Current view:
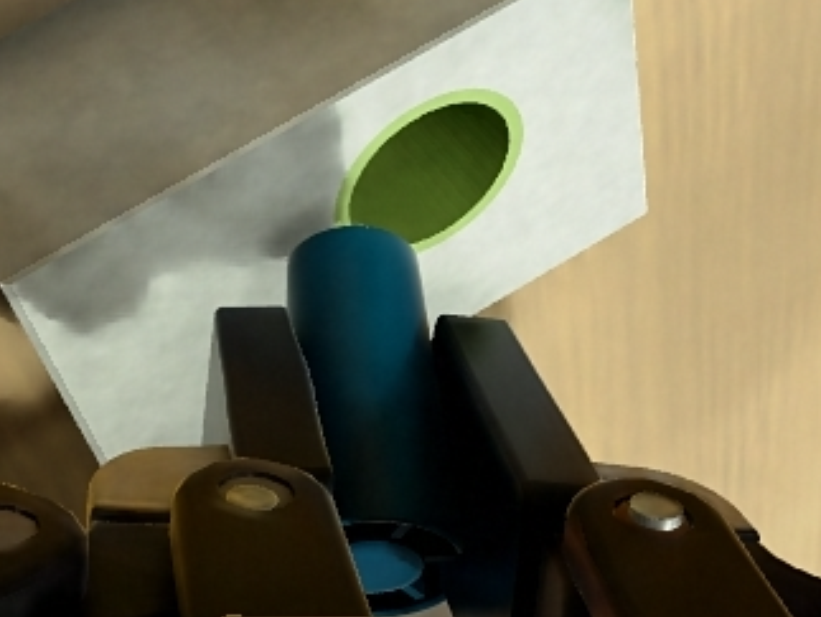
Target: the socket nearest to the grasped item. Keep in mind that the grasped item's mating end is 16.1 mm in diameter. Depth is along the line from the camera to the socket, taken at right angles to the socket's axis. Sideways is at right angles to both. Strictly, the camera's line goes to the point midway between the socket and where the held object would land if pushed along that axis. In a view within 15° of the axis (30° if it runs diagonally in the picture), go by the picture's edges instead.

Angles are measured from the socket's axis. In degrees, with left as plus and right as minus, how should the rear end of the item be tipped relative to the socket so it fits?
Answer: -25°
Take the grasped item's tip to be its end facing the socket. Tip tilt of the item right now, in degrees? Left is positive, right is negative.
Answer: -25°
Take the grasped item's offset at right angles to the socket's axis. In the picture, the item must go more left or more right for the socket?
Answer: More right
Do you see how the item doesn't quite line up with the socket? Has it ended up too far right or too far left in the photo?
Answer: It's ended up too far left.
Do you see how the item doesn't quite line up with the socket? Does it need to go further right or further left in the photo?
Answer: It needs to go further right.
